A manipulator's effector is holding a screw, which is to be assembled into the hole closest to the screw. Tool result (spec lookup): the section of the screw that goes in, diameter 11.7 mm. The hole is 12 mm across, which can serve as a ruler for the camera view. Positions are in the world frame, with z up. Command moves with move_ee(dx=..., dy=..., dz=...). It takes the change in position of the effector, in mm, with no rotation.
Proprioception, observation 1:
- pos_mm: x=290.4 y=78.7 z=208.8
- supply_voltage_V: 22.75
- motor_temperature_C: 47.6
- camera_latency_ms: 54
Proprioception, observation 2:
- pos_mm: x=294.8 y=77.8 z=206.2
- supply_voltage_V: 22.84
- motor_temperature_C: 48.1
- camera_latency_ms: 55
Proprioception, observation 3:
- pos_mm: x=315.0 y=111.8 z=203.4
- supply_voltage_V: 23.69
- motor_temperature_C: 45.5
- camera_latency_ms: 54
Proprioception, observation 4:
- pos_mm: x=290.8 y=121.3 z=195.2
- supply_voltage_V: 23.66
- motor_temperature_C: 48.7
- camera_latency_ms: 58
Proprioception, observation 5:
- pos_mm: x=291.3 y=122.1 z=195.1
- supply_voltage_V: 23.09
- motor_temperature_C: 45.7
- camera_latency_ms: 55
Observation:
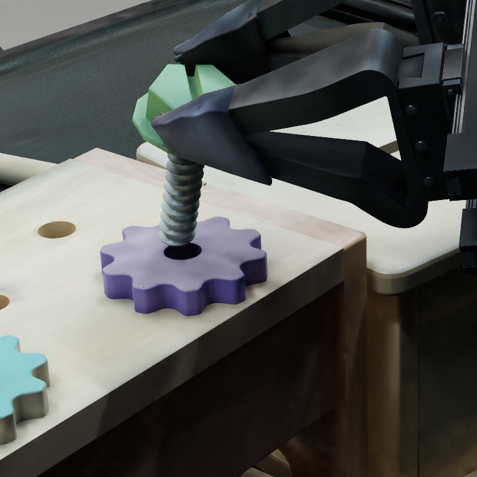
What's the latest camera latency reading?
55 ms

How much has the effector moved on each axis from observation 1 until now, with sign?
x=0.9 y=43.4 z=-13.7

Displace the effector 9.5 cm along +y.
move_ee(dx=0.0, dy=95.0, dz=0.0)

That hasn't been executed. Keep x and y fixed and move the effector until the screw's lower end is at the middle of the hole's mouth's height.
move_ee(dx=0.0, dy=0.0, dz=-4.0)
